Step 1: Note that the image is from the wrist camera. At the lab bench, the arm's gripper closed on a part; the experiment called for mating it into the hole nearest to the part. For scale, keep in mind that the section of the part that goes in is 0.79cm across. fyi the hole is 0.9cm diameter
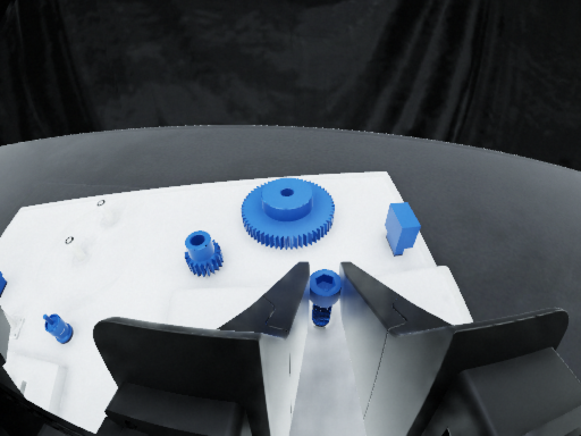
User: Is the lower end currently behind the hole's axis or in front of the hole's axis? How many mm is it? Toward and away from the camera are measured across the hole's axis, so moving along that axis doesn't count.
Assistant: 2.1 mm in front
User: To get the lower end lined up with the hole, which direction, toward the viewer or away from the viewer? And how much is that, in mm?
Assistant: 2.1 mm away
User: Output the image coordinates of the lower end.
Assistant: (320, 318)
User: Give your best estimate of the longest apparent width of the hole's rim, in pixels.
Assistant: 20
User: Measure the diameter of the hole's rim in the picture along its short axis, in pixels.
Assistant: 17
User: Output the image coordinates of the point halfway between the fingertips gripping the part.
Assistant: (321, 274)
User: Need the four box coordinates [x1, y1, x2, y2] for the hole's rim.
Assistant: [310, 312, 330, 329]
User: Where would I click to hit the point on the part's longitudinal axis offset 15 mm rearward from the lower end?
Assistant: (322, 300)
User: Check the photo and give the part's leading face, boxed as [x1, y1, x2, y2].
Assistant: [311, 311, 329, 326]
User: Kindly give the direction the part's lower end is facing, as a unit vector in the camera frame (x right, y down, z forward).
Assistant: [0.02, 0.75, 0.66]
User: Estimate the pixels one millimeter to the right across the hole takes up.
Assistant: 2.2
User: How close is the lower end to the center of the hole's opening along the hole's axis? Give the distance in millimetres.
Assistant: 5.7 mm
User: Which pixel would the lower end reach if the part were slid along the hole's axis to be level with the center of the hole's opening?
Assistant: (319, 324)
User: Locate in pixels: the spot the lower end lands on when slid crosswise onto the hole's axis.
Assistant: (321, 314)
